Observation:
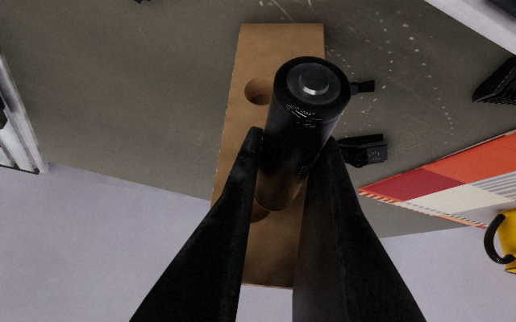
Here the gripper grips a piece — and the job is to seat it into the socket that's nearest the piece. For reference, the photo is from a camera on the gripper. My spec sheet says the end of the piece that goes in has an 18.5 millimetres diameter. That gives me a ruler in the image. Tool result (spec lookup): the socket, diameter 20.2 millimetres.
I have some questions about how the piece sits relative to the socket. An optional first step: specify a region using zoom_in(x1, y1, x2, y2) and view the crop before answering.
zoom_in(190, 100, 340, 250)
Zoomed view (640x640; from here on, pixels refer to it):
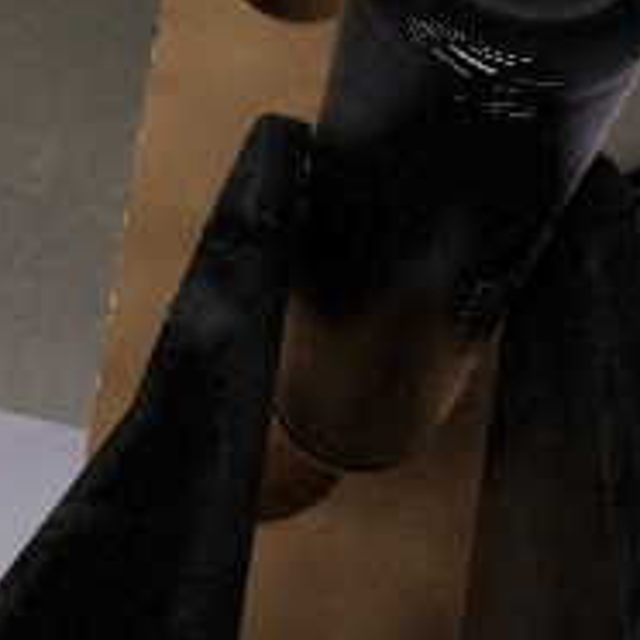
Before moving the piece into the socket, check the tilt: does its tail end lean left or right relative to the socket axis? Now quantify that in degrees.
right, 10°
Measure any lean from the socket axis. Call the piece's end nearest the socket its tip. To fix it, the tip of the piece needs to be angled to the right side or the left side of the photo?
It needs to be angled to the right side.
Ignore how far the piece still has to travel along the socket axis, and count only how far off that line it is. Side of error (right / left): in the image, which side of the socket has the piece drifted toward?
Right
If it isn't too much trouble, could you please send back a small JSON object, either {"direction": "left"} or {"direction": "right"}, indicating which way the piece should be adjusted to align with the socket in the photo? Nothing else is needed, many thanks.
{"direction": "left"}
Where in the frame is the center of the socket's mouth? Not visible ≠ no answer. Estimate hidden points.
(259, 429)
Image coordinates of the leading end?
(355, 392)
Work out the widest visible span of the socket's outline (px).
189 px
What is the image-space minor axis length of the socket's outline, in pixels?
180 px
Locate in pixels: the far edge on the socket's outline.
(243, 342)
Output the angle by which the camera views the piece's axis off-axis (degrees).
23°
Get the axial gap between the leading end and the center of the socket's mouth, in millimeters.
5 mm
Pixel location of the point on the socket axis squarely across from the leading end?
(254, 414)
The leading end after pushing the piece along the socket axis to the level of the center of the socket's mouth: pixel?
(356, 407)
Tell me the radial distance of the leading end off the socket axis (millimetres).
11 mm
